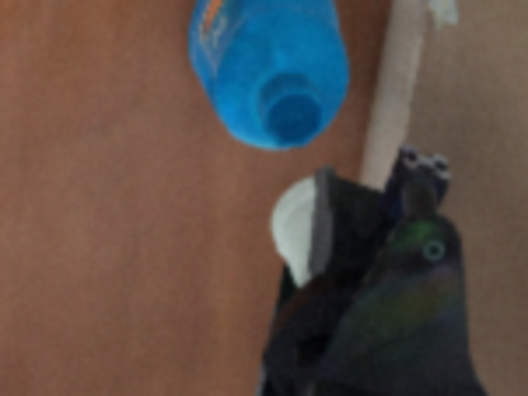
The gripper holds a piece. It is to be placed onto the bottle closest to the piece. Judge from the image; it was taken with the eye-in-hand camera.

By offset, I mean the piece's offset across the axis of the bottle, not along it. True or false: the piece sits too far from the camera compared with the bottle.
True
